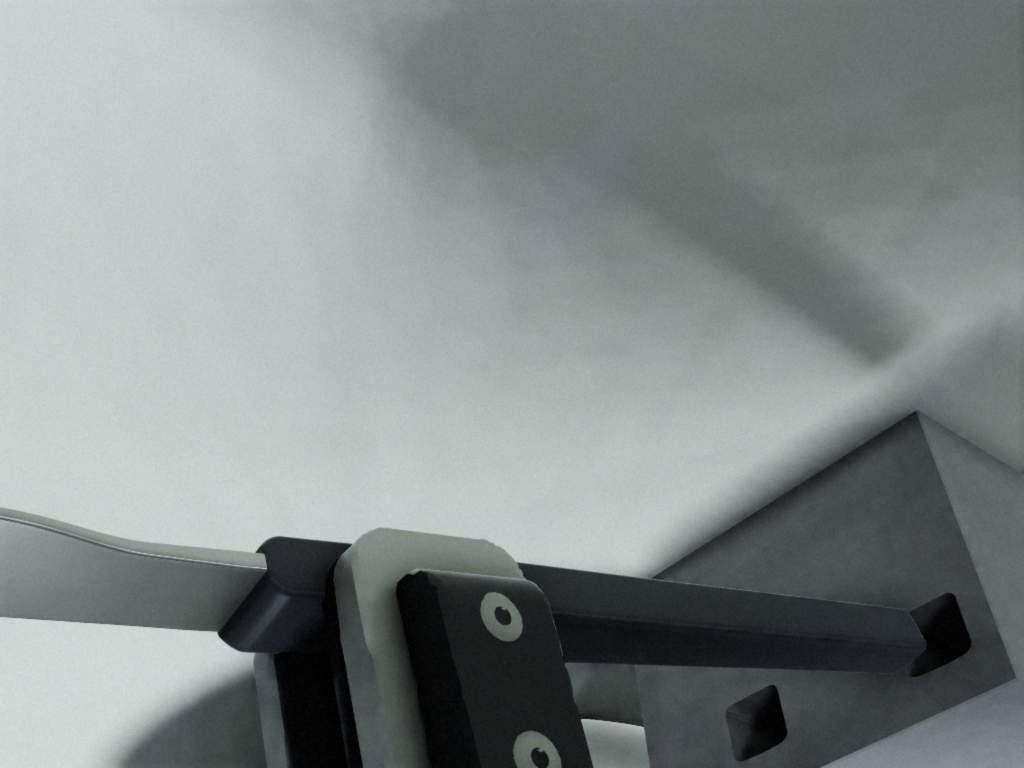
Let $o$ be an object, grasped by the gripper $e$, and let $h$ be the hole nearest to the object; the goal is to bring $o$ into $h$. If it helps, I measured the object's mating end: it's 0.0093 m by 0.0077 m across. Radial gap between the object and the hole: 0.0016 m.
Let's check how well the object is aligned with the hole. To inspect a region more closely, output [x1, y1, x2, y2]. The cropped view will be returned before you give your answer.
[704, 448, 1024, 768]
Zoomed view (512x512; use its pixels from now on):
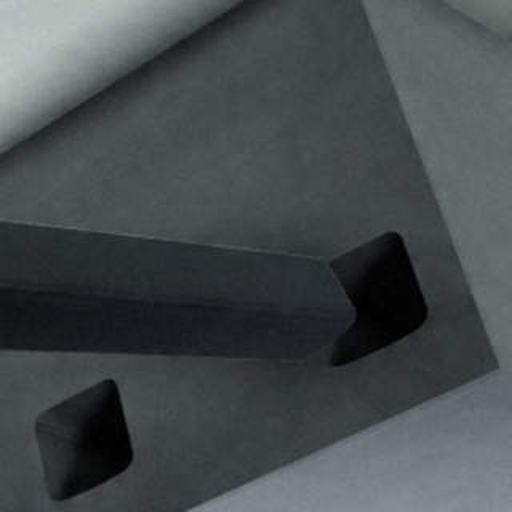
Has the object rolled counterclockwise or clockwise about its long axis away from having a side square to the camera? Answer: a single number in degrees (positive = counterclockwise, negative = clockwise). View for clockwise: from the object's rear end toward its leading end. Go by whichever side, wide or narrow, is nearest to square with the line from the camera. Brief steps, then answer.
Across its leading end, its midline runs from [294, 277] to [332, 344]
Square to the camera, that would run from [313, 271] to [312, 349]
So it's rolled about 35° counterclockwise
=> 35
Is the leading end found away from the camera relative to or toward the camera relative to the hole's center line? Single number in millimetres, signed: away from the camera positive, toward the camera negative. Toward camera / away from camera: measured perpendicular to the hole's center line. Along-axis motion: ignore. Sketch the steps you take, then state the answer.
Leading end at [313, 310], hole at [362, 300]
Gap along the axis ≈ 6.3 mm
Pushed straight in, it lands at [350, 326]
Its miss has a component of 1.7 px away from the camera
Scale that way ≈ 8.61 px/mm
Offset = 1.7 / 8.61 = 0.2 mm
=> 0.2
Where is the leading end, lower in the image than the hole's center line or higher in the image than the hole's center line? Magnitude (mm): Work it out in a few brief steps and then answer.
Leading end at [313, 310], hole at [362, 300]
Gap along the axis ≈ 6.3 mm
Pushed straight in, it lands at [350, 326]
Its miss has a component of 28.8 px down in the image
Scale that way ≈ 9.94 px/mm
Offset = 28.8 / 9.94 = 2.9 mm
=> lower, 2.9 mm
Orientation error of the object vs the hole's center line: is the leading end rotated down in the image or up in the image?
up
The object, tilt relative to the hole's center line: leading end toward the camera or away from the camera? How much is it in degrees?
away, 6°
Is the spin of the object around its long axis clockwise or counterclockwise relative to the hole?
counterclockwise
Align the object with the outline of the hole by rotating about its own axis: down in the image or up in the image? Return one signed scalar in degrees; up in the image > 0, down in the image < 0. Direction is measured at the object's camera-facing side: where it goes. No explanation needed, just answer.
-7
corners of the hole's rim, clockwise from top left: [297, 278], [398, 226], [433, 324], [327, 374]
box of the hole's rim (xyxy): [297, 226, 433, 374]
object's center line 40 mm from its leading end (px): [44, 289]
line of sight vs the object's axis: 34°
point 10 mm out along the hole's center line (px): [303, 274]
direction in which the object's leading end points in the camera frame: [0.78, 0.18, 0.60]
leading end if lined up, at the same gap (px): [325, 284]
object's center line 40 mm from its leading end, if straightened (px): [42, 193]
